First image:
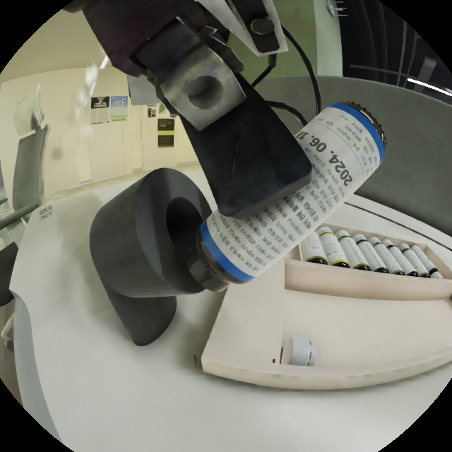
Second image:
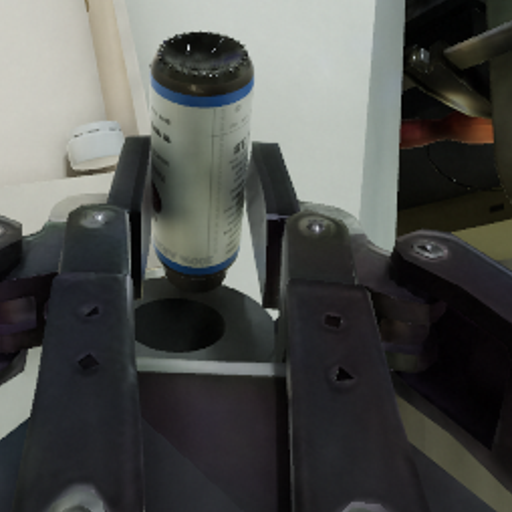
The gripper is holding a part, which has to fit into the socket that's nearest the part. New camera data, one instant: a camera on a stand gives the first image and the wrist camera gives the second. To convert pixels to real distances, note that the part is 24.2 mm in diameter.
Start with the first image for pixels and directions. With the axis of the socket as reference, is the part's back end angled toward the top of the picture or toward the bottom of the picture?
up
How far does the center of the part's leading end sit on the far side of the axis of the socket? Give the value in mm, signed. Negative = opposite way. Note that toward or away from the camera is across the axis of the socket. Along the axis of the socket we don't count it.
-7
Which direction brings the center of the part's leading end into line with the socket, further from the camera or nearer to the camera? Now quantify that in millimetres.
further, 7 mm
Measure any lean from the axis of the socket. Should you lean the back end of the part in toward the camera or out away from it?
toward
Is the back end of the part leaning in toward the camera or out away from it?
away
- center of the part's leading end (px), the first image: (206, 269)
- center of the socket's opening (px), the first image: (188, 227)
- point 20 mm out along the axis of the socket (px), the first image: (233, 211)
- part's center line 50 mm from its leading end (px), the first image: (322, 166)
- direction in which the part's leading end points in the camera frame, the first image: [-0.70, 0.65, 0.29]
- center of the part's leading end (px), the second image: (195, 266)
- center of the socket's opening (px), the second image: (175, 323)
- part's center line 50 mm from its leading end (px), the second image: (200, 123)
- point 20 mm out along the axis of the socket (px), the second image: (177, 247)
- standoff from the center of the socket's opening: 7 mm
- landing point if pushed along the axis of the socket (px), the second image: (194, 290)
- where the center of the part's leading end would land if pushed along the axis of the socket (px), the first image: (189, 272)
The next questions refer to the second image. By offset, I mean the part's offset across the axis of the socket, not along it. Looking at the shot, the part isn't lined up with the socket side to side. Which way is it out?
Right
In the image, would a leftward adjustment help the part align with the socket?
Yes
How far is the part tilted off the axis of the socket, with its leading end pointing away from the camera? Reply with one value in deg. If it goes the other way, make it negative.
25
